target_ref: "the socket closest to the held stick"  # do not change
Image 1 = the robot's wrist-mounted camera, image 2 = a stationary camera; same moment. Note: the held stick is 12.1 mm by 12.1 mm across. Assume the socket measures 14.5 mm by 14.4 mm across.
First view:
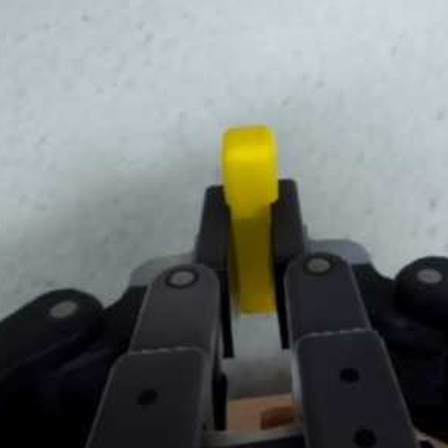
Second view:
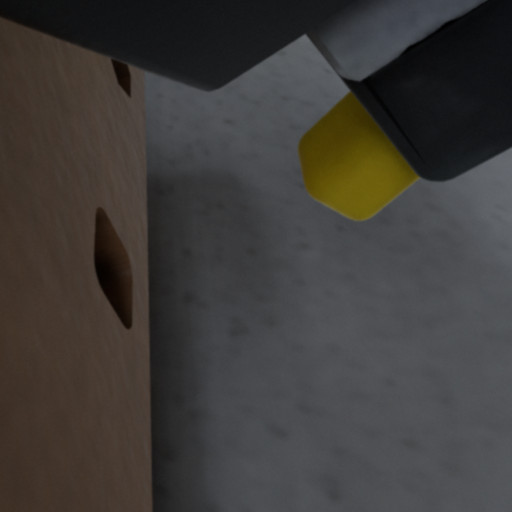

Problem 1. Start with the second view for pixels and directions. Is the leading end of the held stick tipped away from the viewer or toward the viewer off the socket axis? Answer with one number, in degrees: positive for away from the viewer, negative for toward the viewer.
28
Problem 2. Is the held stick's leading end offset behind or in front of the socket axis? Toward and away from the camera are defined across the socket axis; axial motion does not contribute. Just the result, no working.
Behind
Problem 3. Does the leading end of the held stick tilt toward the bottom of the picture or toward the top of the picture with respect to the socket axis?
Down
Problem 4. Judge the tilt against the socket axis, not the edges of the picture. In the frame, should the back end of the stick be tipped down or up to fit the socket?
down
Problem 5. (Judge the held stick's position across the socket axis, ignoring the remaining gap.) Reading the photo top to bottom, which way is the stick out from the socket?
Toward the top
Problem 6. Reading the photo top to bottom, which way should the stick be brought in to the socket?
Toward the bottom
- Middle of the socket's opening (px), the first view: [287, 418]
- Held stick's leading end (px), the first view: [260, 298]
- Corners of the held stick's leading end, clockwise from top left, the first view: [238, 283], [279, 280], [282, 314], [238, 319]
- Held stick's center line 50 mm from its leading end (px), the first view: [248, 146]
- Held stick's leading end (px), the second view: [324, 187]
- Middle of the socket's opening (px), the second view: [114, 267]
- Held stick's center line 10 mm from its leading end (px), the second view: [375, 141]
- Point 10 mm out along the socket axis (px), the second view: [183, 250]
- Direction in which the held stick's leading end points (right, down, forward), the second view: [-0.63, 0.59, 0.51]
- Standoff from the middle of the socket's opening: 31 mm
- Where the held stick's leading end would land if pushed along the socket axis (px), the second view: [114, 240]
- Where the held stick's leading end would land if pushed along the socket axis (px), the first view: [268, 421]
